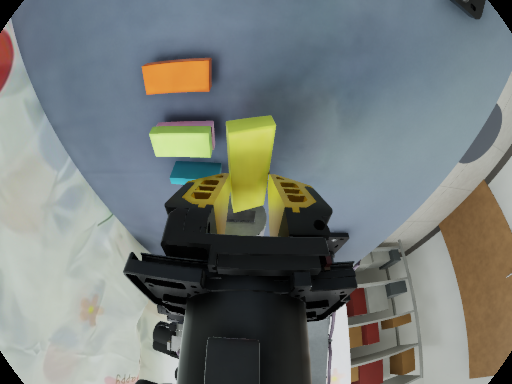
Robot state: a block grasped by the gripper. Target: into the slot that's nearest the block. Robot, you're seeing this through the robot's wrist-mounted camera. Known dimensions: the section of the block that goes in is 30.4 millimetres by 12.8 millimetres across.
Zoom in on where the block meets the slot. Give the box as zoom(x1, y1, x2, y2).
zoom(150, 110, 340, 300)
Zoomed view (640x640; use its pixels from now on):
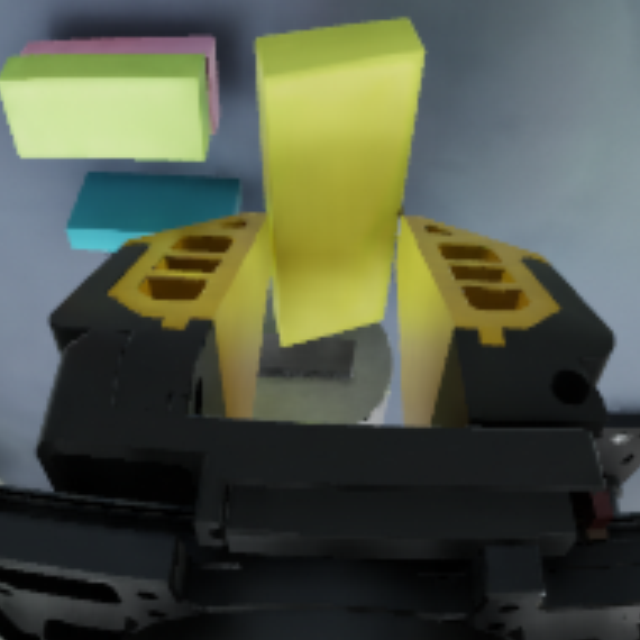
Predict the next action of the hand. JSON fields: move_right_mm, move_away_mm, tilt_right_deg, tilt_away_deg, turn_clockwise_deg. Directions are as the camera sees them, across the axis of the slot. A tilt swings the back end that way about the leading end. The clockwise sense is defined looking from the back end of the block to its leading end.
{"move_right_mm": -8.0, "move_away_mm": -0.2, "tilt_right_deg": 1, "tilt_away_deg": 4, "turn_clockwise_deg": 19}
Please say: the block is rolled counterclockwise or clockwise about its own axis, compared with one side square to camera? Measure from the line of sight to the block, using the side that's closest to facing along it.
counterclockwise
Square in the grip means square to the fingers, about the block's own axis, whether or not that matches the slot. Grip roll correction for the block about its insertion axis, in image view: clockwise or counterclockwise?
clockwise
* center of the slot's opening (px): [300, 357]
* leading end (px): [329, 317]
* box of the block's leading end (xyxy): [273, 289, 383, 346]
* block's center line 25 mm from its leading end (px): [331, 265]
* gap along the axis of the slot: 21.7 mm
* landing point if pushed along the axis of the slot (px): [326, 358]
